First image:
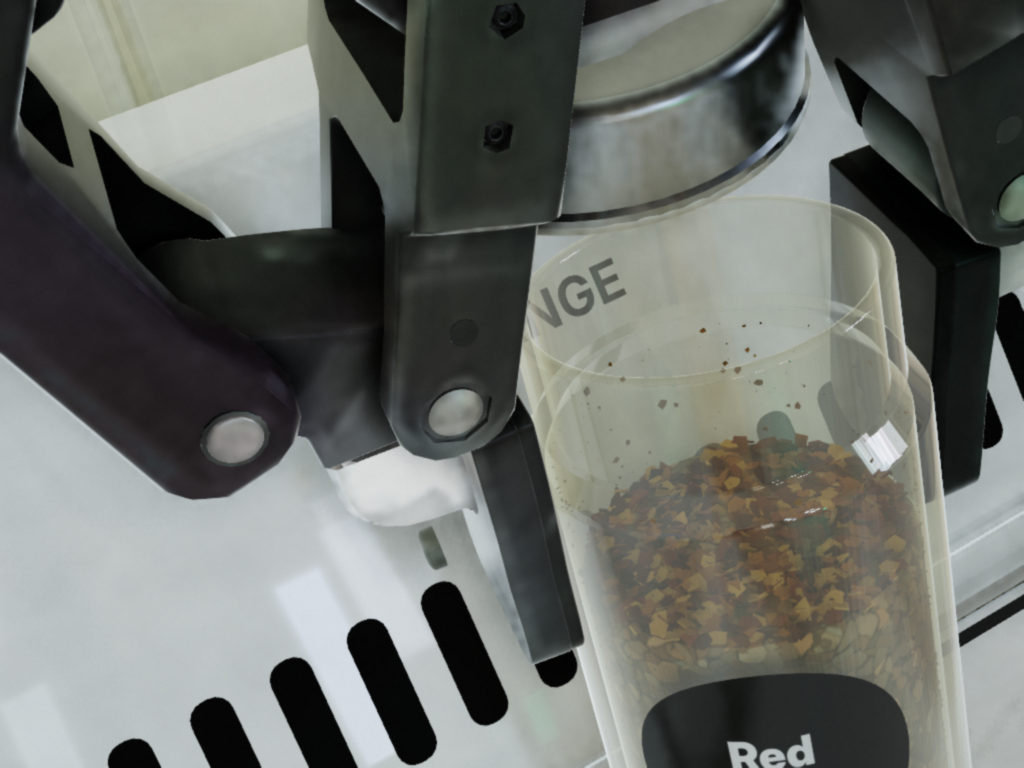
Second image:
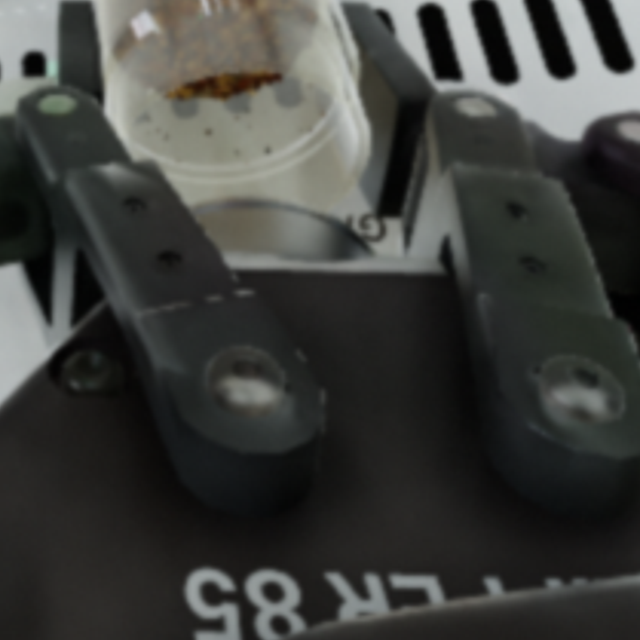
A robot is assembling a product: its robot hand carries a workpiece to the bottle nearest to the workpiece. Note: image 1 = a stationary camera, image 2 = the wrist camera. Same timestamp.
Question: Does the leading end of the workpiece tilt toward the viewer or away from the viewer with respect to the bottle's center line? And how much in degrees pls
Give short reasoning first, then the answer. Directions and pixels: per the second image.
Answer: If it were straight, the workpiece would be seen about 57° from end-on
It's seen about 42° from end-on
Its tail end leans 57 - 42 = 15° toward the viewer, so its leading end points away from the viewer
Answer: 15° away
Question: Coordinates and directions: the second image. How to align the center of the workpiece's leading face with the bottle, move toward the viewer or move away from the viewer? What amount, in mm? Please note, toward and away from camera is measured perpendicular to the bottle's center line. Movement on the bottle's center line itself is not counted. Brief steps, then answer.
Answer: The second image: leading end at (237, 319), bottle at (237, 160)
The first image: leading end at (594, 101), bottle at (696, 280)
Let g be the gap along the axis, d the offset away from the second image's camera, and s the offset to the right in the second image
s ≈ -4.2 mm
In the second image it looks 23.5 mm out along the axis: 0.74 g + 0.67 d + 0.01 s = 23.5
In the first image it looks -7.2 mm across the axis (right is positive): -0.54 d - 0.84 s = -7.2
Solving: g = 13.8 mm, d = 19.9 mm
Answer: 19.9 mm toward
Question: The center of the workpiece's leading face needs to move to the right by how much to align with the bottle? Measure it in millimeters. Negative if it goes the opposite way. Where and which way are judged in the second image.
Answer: 4.2
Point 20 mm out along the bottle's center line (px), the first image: (661, 94)
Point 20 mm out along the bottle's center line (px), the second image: (259, 270)
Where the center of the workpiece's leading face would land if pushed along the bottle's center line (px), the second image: (225, 245)
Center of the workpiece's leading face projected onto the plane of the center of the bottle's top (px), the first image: (619, 216)
